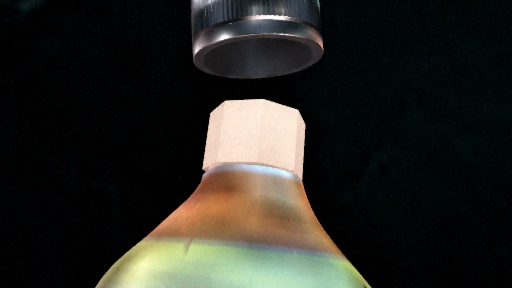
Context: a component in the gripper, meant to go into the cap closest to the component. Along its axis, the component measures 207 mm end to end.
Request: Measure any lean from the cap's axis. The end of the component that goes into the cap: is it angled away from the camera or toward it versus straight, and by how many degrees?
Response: Away from the camera, 12°
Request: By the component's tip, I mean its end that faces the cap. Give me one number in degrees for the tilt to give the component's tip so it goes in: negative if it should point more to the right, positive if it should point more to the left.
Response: +9°
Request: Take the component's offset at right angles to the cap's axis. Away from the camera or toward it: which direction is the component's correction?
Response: Toward the camera.
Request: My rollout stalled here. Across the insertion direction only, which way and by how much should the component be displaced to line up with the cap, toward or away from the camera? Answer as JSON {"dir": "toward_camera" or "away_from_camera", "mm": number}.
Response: {"dir": "toward_camera", "mm": 10.8}
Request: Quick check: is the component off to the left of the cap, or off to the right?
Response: It's off to the left.
